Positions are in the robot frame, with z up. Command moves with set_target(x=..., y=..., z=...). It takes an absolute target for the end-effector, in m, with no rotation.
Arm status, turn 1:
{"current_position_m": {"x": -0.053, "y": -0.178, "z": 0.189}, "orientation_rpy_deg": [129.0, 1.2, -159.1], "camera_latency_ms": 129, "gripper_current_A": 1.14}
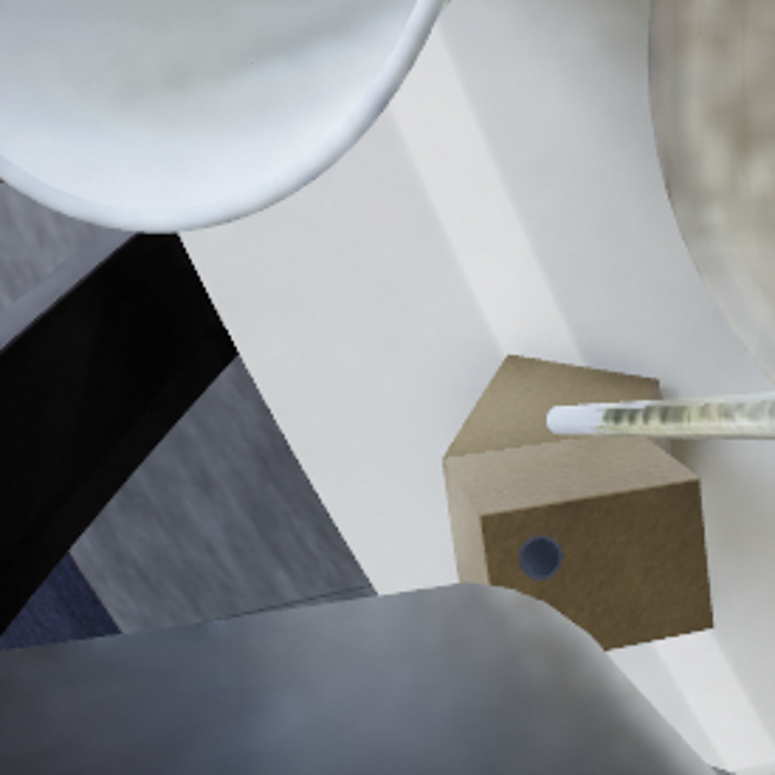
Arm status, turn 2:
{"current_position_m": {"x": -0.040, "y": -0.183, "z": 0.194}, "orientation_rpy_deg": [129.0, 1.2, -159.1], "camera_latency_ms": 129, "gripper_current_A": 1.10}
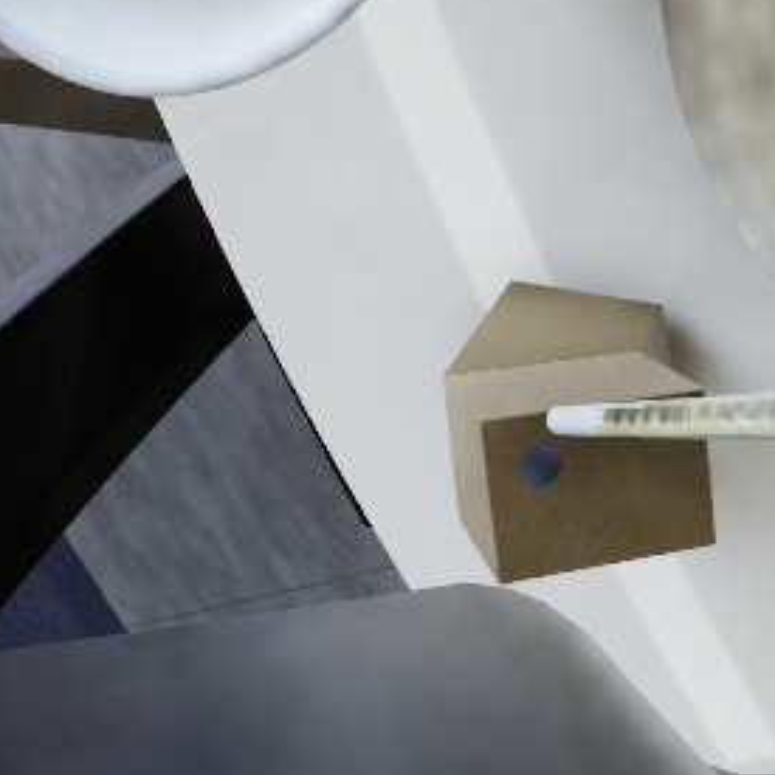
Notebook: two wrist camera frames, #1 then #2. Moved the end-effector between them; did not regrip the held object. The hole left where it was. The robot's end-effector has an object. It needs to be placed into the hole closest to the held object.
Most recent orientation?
[129.0, 1.2, -159.1]
